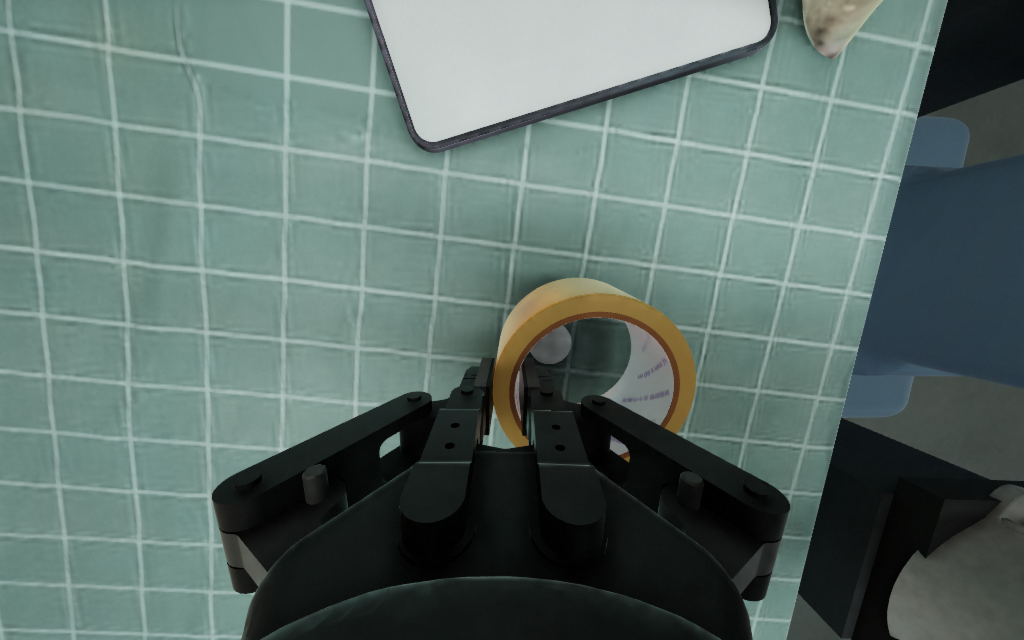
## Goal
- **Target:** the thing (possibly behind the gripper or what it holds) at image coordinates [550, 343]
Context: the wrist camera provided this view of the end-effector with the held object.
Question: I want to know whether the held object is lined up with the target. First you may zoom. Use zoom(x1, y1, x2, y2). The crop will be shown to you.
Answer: zoom(480, 240, 710, 470)
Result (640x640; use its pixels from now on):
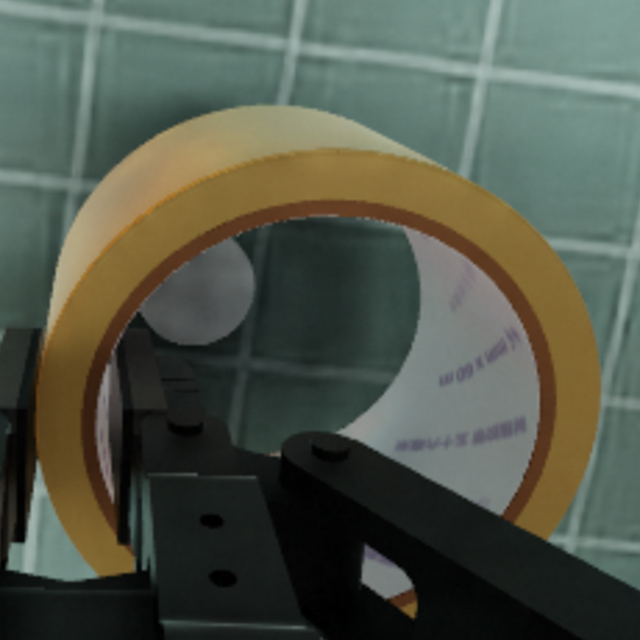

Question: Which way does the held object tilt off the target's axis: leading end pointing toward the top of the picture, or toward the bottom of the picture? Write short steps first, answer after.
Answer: Leading end at [258, 310]
50 mm back along its center line: [310, 416]
If it were straight, that would be at [333, 384]
The difference has a component of 32.0 px toward the bottom of the picture
At about 5.58 px/mm, that's 32.0 / 5.58 = 5.7 mm
Its tail end leans asin(5.7 / 50) = 7° that way, so its leading end points toward the top of the picture
Final answer: up

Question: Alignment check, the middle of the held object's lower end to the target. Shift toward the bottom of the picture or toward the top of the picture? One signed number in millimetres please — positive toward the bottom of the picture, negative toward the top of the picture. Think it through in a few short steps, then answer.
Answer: Leading end at [258, 310], target at [197, 289]
Gap along the axis ≈ 6.8 mm
Pushed straight on, it lands at [250, 303]
Its miss has a component of 14.9 px toward the bottom of the picture
Scale that way ≈ 4.13 px/mm
Offset = 14.9 / 4.13 = 3.6 mm
Final answer: -3.6

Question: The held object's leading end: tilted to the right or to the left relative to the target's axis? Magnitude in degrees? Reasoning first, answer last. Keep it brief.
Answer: Leading end at [258, 310]
50 mm back along its center line: [310, 416]
If it were straight, that would be at [333, 384]
The difference has a component of 21.1 px to the left
At about 5.72 px/mm, that's 21.1 / 5.72 = 3.7 mm
Its tail end leans asin(3.7 / 50) = 4° that way, so its leading end points to the right
Final answer: 4° right

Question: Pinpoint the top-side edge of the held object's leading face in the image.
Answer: [269, 104]

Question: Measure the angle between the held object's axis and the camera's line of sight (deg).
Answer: 24

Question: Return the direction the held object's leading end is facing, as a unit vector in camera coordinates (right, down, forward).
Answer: [0.01, -0.26, 0.96]

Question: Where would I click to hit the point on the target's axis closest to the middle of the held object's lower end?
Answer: [202, 295]
